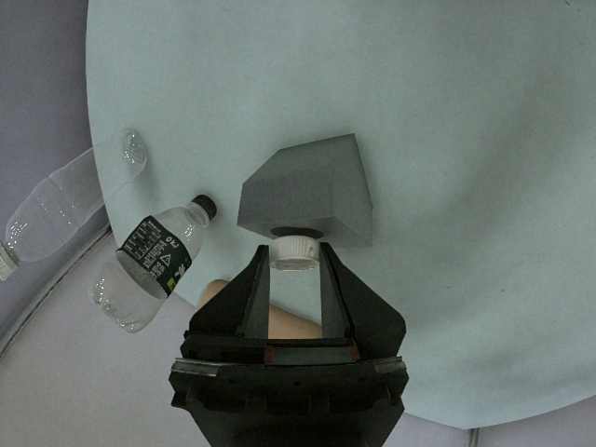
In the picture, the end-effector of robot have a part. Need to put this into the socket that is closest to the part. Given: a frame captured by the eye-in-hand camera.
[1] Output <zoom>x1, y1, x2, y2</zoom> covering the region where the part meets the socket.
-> <zoom>230, 190, 350, 310</zoom>
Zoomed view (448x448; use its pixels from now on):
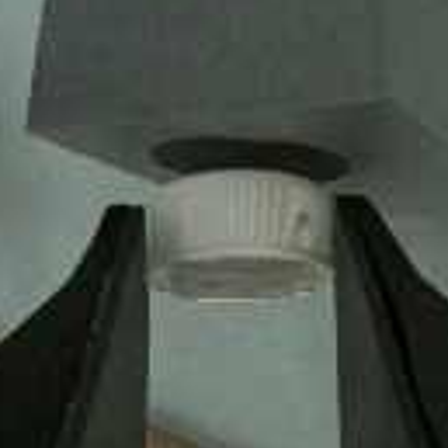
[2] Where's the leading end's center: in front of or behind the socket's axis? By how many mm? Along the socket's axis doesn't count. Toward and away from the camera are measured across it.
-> Unclear from this view: probably between 5.0 mm in front and 6.0 mm behind. I'd look again from closer, or from another side.
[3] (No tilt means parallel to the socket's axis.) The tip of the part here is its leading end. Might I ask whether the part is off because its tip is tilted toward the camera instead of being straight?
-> No
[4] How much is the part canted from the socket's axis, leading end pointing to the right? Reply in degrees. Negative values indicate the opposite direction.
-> -5
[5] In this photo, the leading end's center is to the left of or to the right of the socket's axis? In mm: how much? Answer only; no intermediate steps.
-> 1.6 mm left
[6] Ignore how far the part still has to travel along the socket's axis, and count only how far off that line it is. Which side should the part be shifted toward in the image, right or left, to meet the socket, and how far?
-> Right, 1.6 mm
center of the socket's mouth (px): (250, 163)
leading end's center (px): (238, 197)
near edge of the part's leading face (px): (239, 165)
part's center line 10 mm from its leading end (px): (239, 256)
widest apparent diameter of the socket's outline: 203 px
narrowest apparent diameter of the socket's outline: 48 px
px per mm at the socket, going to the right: 6.0
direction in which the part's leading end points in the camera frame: [-0.02, -0.92, 0.40]
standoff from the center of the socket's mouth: 6.0 mm
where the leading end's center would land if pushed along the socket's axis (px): (241, 162)
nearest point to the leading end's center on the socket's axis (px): (248, 198)
